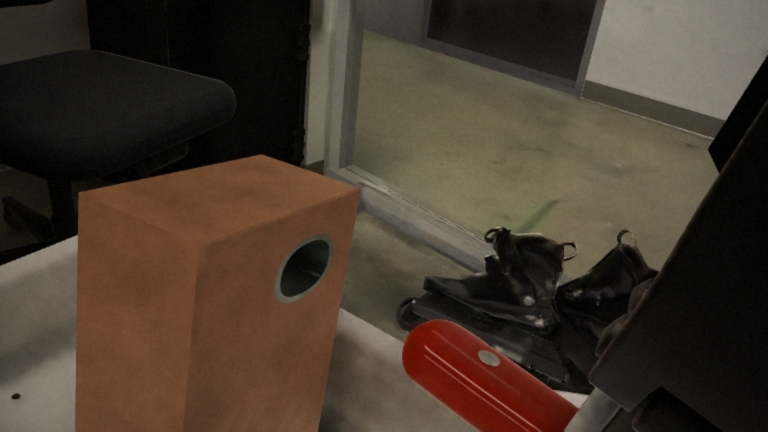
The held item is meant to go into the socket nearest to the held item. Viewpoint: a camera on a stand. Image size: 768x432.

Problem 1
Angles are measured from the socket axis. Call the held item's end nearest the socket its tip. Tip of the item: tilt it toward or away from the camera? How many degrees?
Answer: Toward, 3°
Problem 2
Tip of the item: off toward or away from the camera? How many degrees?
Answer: Away, 3°
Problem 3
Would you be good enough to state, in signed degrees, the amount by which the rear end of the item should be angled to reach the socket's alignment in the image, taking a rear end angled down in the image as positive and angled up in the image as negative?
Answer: -11°
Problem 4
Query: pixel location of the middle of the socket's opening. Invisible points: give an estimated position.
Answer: (306, 267)
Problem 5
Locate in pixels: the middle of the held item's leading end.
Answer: (411, 334)
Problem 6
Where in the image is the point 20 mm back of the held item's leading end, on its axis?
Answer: (491, 391)
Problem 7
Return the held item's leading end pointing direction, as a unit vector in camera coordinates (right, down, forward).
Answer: [-0.75, -0.47, 0.46]
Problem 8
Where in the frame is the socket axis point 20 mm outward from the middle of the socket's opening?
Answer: (381, 299)
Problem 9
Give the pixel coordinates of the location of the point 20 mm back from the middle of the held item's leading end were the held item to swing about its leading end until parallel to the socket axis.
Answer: (502, 373)
